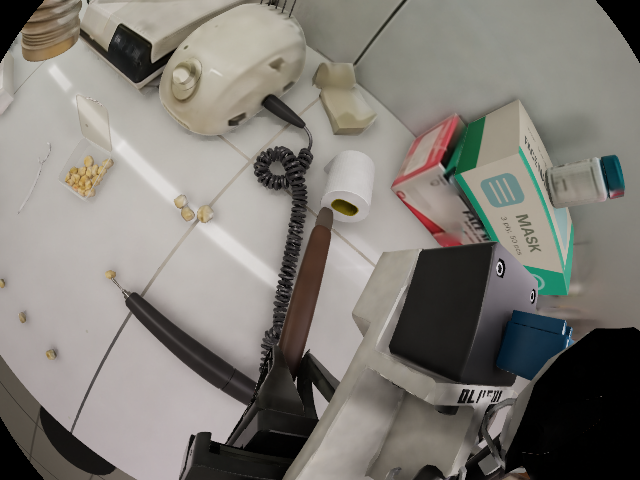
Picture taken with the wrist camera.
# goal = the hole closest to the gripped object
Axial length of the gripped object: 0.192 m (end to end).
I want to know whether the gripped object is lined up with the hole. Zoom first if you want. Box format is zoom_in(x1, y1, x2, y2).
zoom_in(270, 190, 370, 290)
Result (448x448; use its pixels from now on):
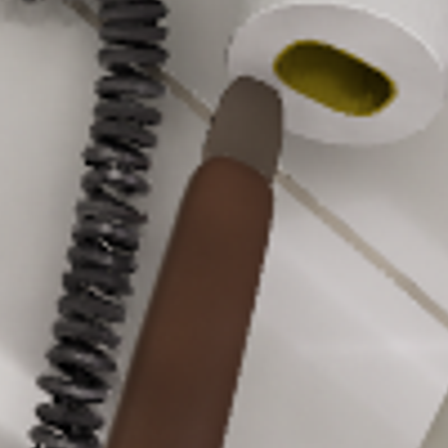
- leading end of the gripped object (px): (260, 82)
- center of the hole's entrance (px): (335, 79)
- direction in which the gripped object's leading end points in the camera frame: [0.22, -0.82, 0.52]
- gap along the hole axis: 1 mm
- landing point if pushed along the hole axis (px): (262, 77)

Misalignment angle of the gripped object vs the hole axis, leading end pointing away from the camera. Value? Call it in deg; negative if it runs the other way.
+2

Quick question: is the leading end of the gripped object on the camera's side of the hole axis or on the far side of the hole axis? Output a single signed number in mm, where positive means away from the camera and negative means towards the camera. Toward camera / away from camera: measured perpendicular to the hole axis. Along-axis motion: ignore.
+5

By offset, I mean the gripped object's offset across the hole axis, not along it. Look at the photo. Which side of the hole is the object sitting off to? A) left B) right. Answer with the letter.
A
